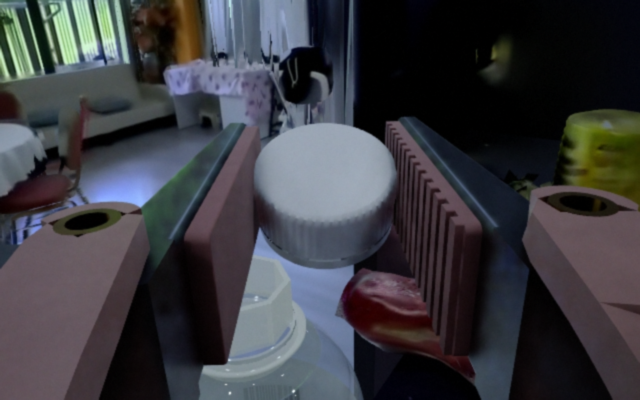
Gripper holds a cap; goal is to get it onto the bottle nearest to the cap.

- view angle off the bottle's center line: 57°
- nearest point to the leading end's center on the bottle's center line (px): (229, 224)
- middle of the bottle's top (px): (236, 280)
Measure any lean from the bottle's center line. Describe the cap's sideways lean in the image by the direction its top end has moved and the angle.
Left, 2°
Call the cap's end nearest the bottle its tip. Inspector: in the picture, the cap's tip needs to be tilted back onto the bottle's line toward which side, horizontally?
Left
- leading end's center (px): (325, 213)
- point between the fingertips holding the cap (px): (323, 165)
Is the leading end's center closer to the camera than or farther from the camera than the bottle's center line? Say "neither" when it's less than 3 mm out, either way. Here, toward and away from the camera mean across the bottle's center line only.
neither
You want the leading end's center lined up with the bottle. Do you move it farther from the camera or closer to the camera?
closer
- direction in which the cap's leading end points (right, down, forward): [0.02, 0.67, 0.74]
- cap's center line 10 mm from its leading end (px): (324, 183)
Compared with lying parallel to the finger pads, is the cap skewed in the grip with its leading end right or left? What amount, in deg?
0°
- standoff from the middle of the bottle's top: 15 mm
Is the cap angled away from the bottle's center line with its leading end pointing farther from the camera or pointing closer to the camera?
farther
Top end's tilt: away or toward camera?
toward
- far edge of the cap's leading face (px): (316, 168)
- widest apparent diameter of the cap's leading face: 133 px
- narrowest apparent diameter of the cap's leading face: 101 px
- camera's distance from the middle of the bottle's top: 11.2 cm
